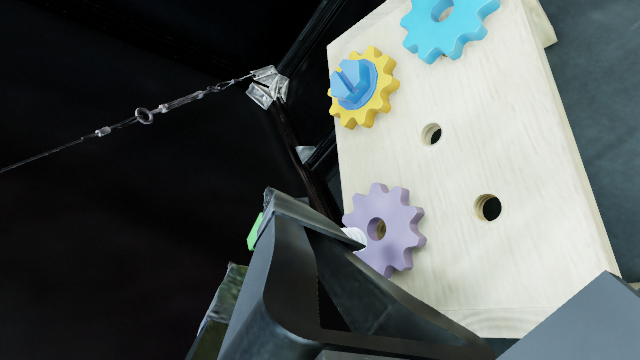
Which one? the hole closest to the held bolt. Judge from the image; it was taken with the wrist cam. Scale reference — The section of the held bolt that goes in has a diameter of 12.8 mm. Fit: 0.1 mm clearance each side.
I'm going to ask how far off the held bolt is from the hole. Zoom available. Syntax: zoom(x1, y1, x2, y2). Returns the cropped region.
zoom(340, 200, 440, 300)
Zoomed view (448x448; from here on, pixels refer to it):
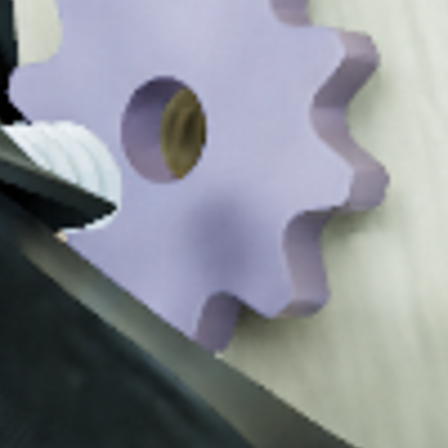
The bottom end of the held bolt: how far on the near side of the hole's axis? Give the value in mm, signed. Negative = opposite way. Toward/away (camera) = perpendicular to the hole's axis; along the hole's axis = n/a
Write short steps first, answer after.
Leading end at (89, 180), hole at (162, 130)
Gap along the axis ≈ 20.9 mm
Pushed straight in, it lands at (198, 187)
Its miss has a component of 39.4 px to the near side
Scale that way ≈ 6.6 px/mm
Offset = 39.4 / 6.6 = 6.0 mm
Final answer: 6.0
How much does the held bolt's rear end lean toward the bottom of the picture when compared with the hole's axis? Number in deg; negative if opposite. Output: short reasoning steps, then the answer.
Leading end at (89, 180)
10 mm back along its center line: (34, 184)
If it were straight, that would be at (30, 176)
The difference has a component of 7.6 px toward the bottom of the picture
At about 9.3 px/mm, that's 7.6 / 9.3 = 0.8 mm
Its rear end leans asin(0.8 / 10) = 5° that way, so its leading end points toward the top of the picture
Final answer: 5
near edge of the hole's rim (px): (206, 133)
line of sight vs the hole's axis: 37°
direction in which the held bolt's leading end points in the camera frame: [0.68, 0.08, 0.73]
